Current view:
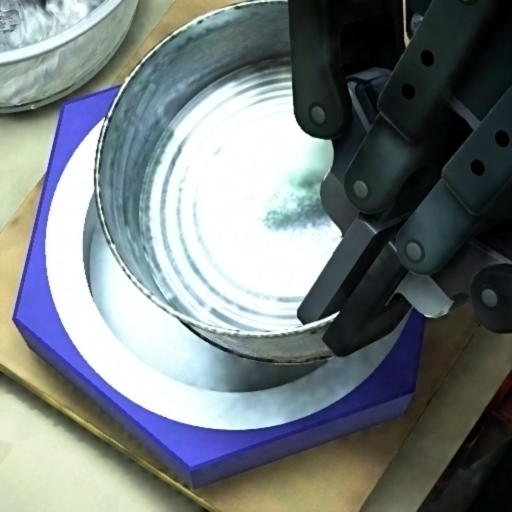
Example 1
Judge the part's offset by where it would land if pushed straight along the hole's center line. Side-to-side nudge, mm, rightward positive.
-15.6 mm
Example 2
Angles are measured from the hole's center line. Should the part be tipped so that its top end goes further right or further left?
right
